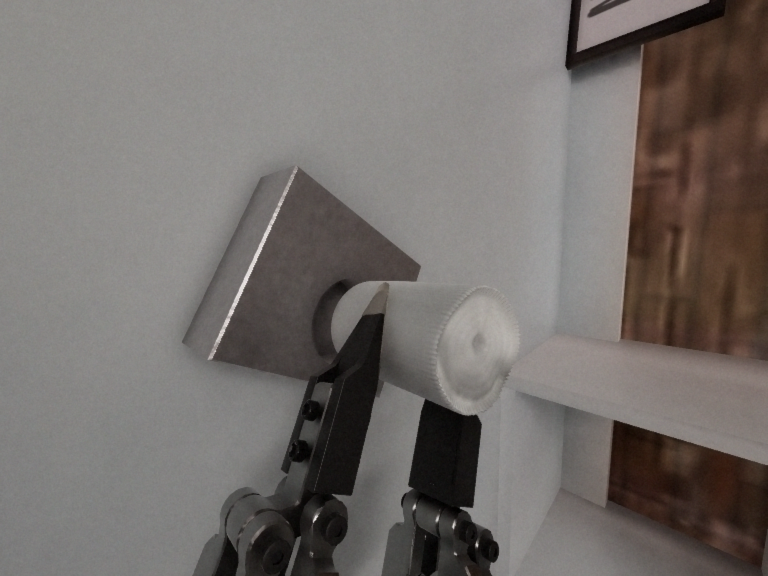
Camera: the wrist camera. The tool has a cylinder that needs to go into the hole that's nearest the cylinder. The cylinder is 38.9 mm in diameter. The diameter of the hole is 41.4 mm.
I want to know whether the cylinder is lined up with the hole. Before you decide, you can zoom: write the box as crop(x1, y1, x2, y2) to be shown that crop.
crop(260, 190, 570, 500)
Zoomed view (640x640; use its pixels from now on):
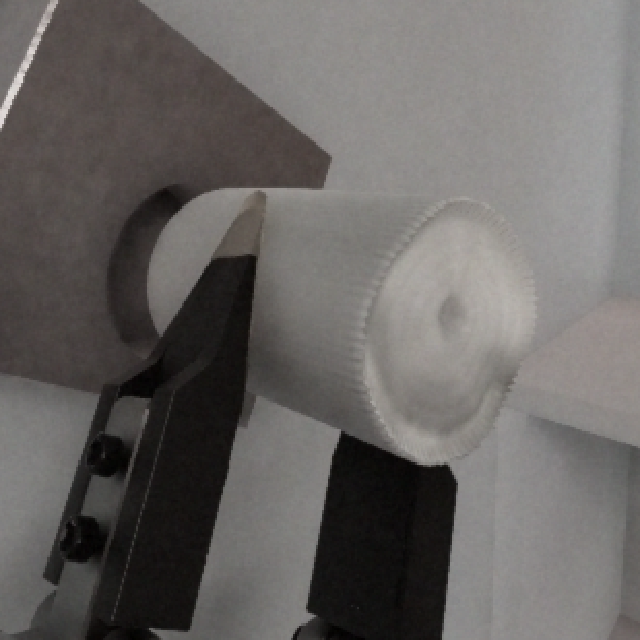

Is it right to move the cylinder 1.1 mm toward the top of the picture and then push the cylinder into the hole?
Not yet. That move goes the wrong way. Tilt the cylinder's rear end 13 deg further from the camera, pivoting on its leading end. Shift the cylinder 1.1 mm toward the bottom of the picture. Then guide it straight in.

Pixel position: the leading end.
(222, 276)

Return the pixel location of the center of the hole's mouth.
(182, 272)

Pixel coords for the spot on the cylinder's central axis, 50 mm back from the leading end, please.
(392, 314)

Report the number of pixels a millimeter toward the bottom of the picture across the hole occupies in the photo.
4.4

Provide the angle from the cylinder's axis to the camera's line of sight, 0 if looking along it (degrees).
32 deg

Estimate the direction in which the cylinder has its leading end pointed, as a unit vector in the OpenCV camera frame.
[-0.56, -0.02, 0.83]

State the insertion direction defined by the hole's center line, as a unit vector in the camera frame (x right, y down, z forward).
[-0.73, -0.08, 0.68]

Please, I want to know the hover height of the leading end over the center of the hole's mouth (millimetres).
12.0 mm

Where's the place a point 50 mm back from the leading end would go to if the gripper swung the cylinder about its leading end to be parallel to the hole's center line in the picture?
(433, 324)

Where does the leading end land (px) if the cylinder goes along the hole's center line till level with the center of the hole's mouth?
(186, 268)
